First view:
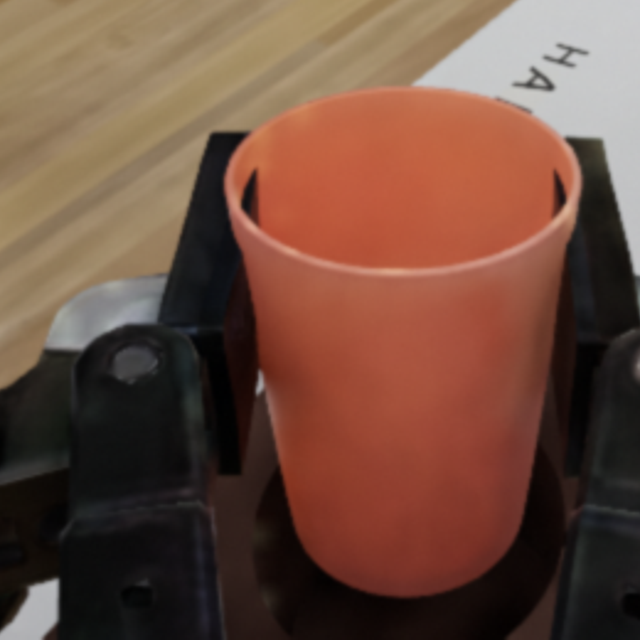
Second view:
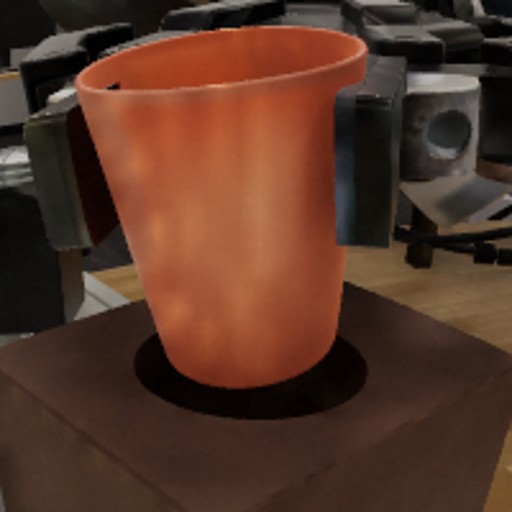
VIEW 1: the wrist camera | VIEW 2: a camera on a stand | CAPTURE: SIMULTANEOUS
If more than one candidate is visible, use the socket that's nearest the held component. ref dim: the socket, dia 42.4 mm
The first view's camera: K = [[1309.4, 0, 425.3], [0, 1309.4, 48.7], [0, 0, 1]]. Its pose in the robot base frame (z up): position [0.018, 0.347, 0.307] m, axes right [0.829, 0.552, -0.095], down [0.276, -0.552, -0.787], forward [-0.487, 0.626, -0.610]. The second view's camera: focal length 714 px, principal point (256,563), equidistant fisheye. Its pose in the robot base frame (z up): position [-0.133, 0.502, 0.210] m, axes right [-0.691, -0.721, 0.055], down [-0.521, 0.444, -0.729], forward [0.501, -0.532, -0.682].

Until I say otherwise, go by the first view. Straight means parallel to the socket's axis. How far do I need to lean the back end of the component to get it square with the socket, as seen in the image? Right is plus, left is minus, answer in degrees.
-7.0°

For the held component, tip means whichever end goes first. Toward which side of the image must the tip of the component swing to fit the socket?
Right

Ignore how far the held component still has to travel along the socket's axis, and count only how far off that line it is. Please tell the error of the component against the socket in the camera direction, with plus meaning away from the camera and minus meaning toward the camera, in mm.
-1 mm

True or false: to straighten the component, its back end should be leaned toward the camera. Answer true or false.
true

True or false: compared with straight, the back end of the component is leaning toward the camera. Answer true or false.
false
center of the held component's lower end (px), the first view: (409,509)
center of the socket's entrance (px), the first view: (407,520)
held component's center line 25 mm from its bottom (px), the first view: (406,357)
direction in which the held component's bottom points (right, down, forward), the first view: [0.01, 0.90, 0.43]
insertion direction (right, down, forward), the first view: [0.10, 0.79, 0.61]
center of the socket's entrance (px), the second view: (251,359)
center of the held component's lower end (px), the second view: (250,339)
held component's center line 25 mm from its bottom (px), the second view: (237,214)
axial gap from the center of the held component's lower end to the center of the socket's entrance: 4 mm
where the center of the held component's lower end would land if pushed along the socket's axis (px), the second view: (249,357)
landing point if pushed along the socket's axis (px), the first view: (411,525)
